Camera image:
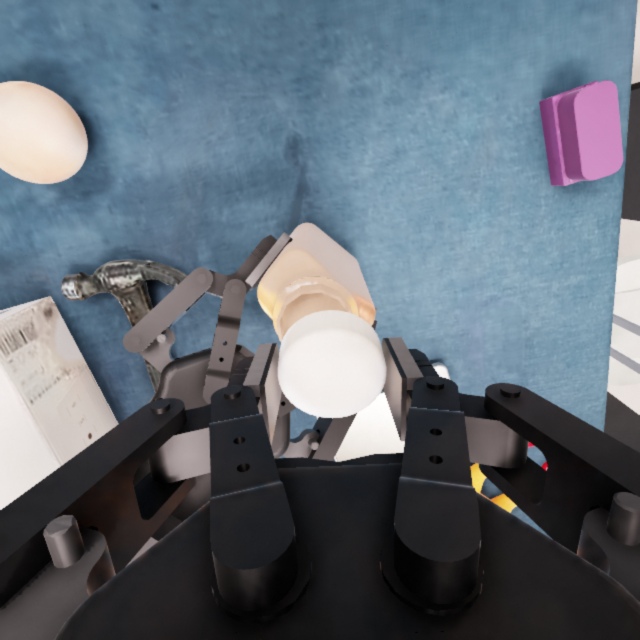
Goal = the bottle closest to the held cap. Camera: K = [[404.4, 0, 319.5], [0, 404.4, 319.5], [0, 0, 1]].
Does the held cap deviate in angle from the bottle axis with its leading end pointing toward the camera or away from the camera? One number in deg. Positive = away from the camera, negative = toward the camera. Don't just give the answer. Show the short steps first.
Leading end at x=331, y=354
10 mm back along its center line: x=331, y=369
If it were straight, that would be at x=331, y=365
The difference has a component of 4.4 px away from the camera
At about 2.4 px/mm, that's 4.4 / 2.4 = 1.8 mm
Its rear end leans asin(1.8 / 10) = 10° that way, so its leading end points toward the camera
Answer: -10
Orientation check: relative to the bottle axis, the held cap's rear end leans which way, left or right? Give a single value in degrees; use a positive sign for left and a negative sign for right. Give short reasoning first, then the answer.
Leading end at x=331, y=354
10 mm back along its center line: x=331, y=369
If it were straight, that would be at x=331, y=365
The difference has a component of 0.4 px right
At about 2.65 px/mm, that's 0.4 / 2.65 = 0.2 mm
Its rear end leans asin(0.2 / 10) = 1° that way, so its leading end points left
Answer: -1
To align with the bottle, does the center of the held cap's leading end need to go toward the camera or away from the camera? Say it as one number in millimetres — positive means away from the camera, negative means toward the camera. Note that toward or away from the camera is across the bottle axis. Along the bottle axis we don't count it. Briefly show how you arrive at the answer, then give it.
Leading end at x=331, y=354, bottle at x=315, y=326
Gap along the axis ≈ 24.2 mm
Pushed straight on, it lands at x=330, y=332
Its miss has a component of 5.7 px away from the camera
Scale that way ≈ 2.06 px/mm
Offset = 5.7 / 2.06 = 2.8 mm
Answer: -2.8
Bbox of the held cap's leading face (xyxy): [279, 309, 381, 394]
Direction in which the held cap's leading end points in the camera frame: [-0.01, -0.50, 0.87]
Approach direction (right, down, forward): [0.01, -0.33, 0.94]
